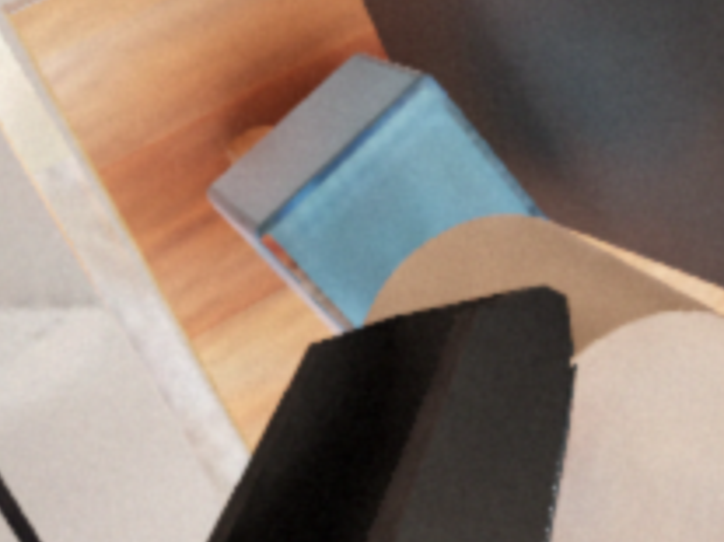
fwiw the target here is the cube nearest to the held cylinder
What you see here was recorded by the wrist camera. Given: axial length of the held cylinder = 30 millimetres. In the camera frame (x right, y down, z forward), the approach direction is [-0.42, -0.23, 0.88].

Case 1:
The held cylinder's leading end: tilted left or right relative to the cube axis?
Left
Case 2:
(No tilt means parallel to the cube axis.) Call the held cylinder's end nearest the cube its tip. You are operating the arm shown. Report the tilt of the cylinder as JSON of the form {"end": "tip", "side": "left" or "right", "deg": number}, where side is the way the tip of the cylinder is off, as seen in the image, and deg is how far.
{"end": "tip", "side": "left", "deg": 4}
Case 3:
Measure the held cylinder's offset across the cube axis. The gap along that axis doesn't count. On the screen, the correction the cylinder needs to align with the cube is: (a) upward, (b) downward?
(a) upward
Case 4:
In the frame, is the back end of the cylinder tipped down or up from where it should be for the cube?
down
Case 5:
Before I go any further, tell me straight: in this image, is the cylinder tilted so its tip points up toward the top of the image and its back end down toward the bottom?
Yes
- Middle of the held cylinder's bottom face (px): [489, 356]
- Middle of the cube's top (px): [416, 237]
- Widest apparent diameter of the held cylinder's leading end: 297 px
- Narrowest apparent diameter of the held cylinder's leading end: 243 px
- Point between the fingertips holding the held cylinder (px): [601, 378]
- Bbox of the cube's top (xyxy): [251, 69, 566, 396]
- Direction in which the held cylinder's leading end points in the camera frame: [-0.49, -0.30, 0.82]
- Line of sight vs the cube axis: 24 deg
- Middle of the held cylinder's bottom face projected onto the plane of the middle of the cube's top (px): [345, 253]
